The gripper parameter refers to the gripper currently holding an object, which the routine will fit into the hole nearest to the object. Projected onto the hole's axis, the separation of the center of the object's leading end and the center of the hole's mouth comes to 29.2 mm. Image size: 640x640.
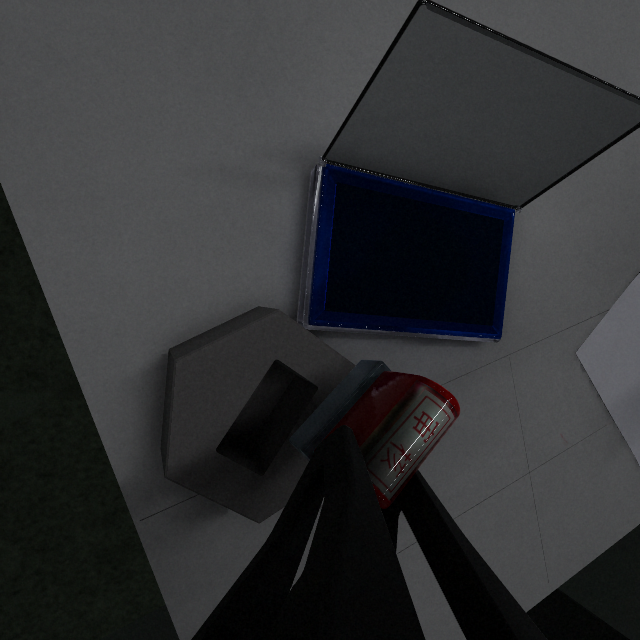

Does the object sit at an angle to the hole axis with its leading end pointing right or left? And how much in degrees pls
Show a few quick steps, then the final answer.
Leading end at (345, 417)
50 mm back along its center line: (410, 443)
If it were straight, that would be at (420, 463)
The difference has a component of 9.2 px left
At about 2.82 px/mm, that's 9.2 / 2.82 = 3.3 mm
Its rear end leans asin(3.3 / 50) = 4° that way, so its leading end points right
Answer: right, 4 degrees
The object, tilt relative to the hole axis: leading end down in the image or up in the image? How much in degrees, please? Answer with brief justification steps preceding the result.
Leading end at (345, 417)
50 mm back along its center line: (410, 443)
If it were straight, that would be at (420, 463)
The difference has a component of 21.8 px up in the image
At about 3.26 px/mm, that's 21.8 / 3.26 = 6.7 mm
Its rear end leans asin(6.7 / 50) = 8° that way, so its leading end points down in the image
Answer: down, 8 degrees
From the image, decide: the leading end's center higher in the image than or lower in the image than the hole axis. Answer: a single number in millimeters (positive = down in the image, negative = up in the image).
-5.4
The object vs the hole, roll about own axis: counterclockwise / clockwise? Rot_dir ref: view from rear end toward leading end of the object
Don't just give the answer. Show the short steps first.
Across its leading end, its midline runs from (307, 460) to (380, 377)
Matched to the hole, that would run from (316, 467) to (371, 370)
So it's rolled about 13° clockwise
Answer: clockwise
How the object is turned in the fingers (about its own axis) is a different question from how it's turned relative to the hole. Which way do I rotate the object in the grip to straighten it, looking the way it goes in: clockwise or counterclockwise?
counterclockwise
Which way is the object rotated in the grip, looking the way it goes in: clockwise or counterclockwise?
clockwise
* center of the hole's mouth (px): (269, 417)
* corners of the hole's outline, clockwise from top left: (275, 358), (319, 387), (262, 476), (214, 451)
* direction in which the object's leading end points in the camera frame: [-0.33, 0.07, 0.94]
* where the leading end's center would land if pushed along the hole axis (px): (317, 400)
